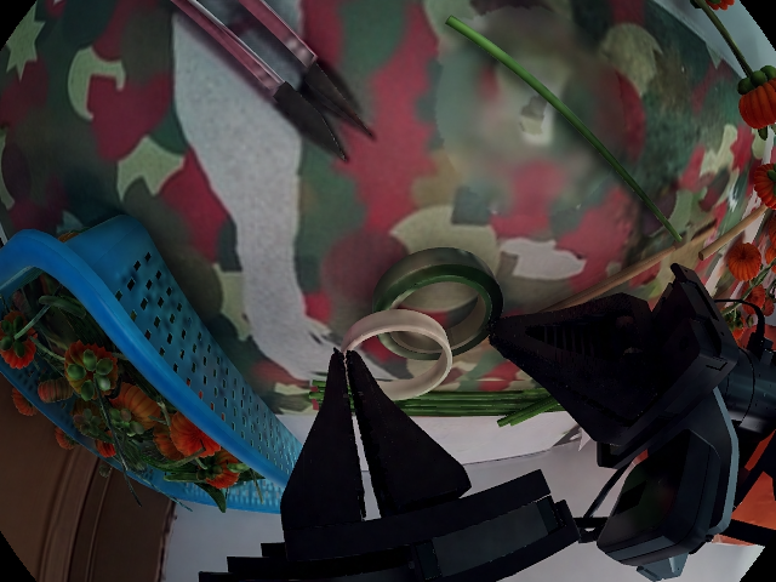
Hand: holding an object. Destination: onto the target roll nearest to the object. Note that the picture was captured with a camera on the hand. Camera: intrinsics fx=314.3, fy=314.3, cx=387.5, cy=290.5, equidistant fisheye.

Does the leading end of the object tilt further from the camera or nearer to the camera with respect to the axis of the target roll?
further
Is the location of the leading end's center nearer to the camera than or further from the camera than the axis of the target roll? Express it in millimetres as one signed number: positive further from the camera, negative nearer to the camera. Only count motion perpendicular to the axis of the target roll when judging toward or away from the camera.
6.0
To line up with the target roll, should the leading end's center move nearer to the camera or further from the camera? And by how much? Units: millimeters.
nearer, 6.0 mm
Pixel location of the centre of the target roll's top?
(440, 319)
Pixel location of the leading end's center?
(394, 351)
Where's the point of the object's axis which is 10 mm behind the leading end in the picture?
(396, 367)
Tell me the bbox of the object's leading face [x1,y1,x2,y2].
[340, 309, 447, 384]
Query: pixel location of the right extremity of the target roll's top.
(504, 306)
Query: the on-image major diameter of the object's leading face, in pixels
107 px
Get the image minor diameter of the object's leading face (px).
74 px
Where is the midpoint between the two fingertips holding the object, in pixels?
(344, 356)
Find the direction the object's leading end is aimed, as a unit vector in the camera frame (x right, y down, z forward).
[-0.05, -0.57, 0.82]
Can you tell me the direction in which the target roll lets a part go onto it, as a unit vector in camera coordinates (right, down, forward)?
[-0.07, -0.63, 0.77]
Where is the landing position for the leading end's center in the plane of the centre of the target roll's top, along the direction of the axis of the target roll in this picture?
(393, 337)
